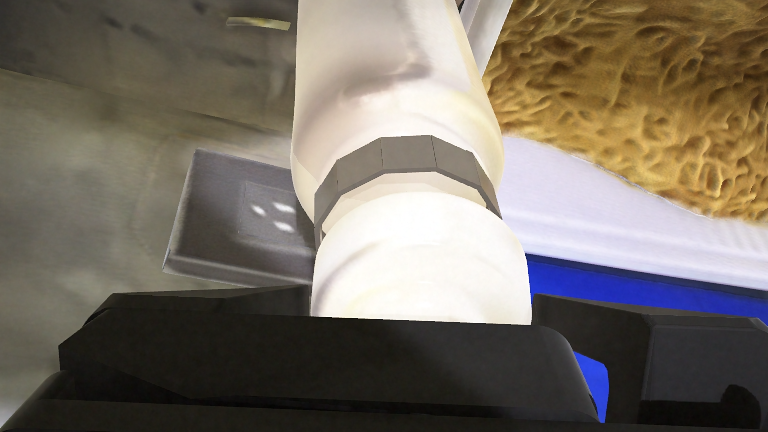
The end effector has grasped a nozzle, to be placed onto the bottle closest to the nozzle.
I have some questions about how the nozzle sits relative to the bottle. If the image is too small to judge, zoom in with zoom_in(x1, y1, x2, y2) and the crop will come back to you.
zoom_in(200, 0, 620, 420)
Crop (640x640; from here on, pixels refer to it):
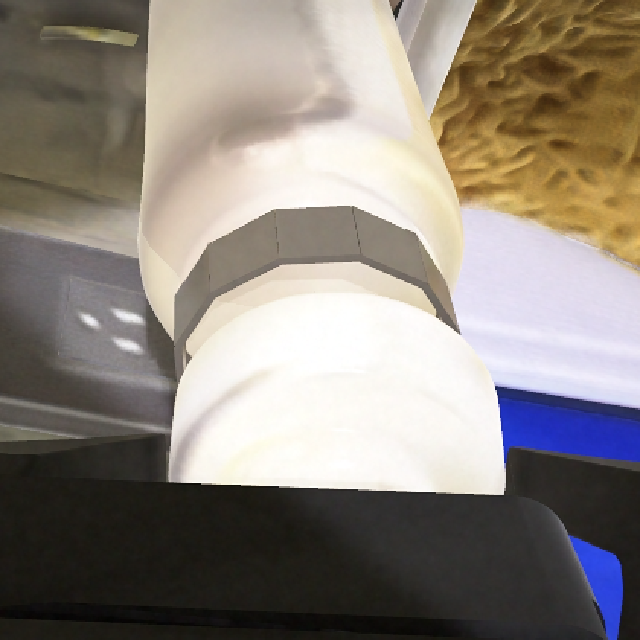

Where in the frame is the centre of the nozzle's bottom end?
[336, 419]

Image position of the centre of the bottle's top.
[317, 369]

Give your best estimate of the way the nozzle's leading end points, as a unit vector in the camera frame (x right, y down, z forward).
[0.04, -0.67, 0.75]

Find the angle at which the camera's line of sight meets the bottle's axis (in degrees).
44

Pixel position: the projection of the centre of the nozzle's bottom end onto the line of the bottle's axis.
[323, 417]

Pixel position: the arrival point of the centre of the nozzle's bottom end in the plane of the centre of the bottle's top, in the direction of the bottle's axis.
[329, 371]

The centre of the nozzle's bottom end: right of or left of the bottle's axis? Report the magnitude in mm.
2 mm right

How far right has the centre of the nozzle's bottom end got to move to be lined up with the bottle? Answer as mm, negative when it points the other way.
-2

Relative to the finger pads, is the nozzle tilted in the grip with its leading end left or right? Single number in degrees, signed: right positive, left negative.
0

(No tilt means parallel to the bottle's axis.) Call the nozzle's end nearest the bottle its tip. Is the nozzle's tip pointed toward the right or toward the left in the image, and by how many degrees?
Toward the right, 6°

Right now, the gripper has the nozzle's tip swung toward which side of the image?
Right

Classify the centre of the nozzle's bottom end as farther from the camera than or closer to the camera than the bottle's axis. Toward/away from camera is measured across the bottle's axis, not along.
Farther

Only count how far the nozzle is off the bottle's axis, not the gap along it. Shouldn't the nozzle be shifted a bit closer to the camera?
Yes
